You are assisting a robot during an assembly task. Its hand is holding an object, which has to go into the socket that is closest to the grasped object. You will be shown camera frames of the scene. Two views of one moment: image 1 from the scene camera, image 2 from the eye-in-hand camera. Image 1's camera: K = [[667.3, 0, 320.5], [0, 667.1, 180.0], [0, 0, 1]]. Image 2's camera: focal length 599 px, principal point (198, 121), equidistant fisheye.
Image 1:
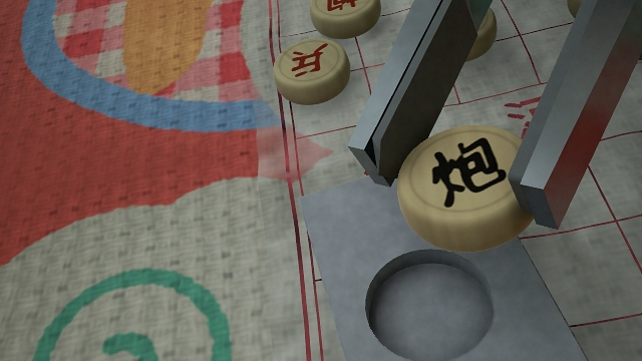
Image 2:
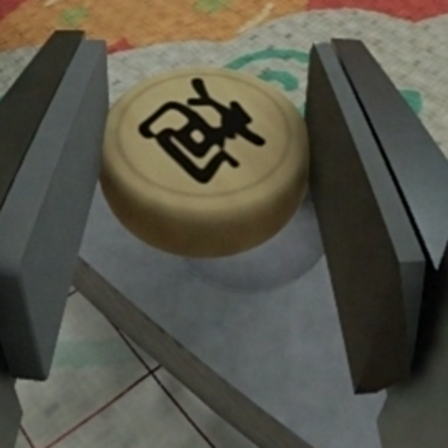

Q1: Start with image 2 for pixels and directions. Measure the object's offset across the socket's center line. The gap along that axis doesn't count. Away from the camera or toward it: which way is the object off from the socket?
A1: toward

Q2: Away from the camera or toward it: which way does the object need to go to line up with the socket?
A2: away

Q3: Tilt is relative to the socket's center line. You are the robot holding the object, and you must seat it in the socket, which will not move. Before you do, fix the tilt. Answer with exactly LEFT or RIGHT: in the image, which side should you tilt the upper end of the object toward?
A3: LEFT

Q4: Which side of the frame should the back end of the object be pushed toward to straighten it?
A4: Left

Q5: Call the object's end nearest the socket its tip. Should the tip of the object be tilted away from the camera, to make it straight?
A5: No

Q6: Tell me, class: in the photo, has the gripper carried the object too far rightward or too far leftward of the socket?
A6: It has carried it too far leftward.

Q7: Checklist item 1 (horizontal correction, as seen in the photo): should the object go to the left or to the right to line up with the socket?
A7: Right

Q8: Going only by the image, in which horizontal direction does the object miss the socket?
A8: Leftward
